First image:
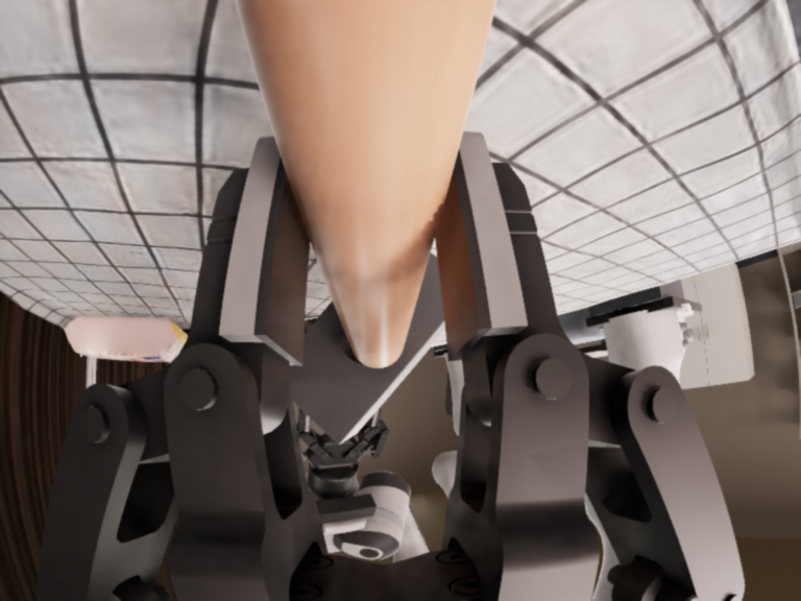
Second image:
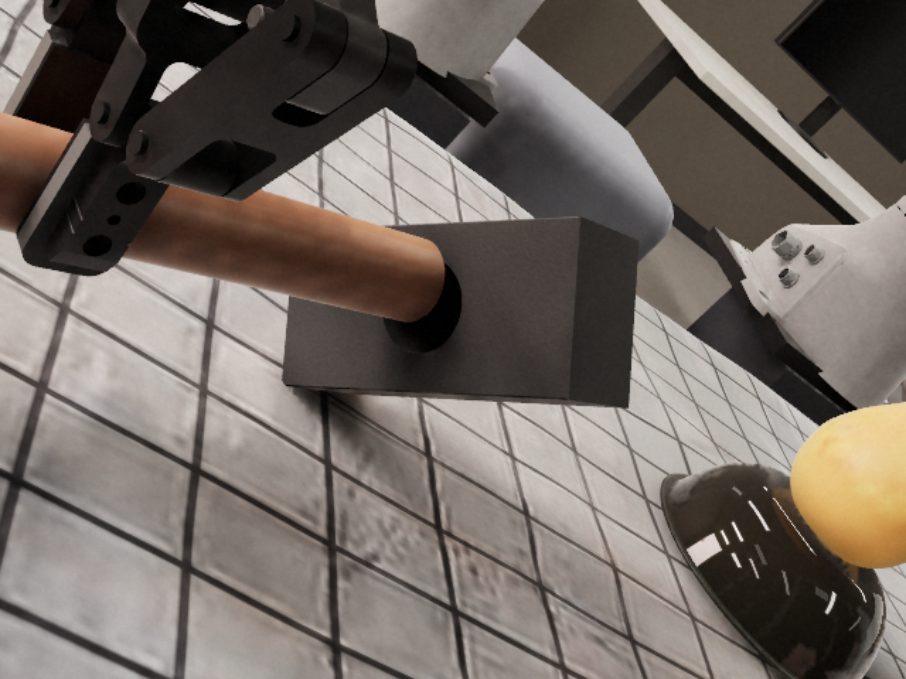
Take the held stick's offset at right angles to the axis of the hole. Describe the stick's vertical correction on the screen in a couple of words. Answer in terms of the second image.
Move it down
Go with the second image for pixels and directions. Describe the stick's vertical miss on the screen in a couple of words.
Too far up
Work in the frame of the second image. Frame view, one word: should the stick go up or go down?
down
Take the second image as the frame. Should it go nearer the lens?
Yes
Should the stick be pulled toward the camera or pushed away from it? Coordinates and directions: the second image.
pulled
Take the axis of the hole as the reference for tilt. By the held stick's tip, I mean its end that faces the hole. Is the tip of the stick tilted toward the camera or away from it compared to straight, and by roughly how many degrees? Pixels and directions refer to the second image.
Toward the camera, 10.9°
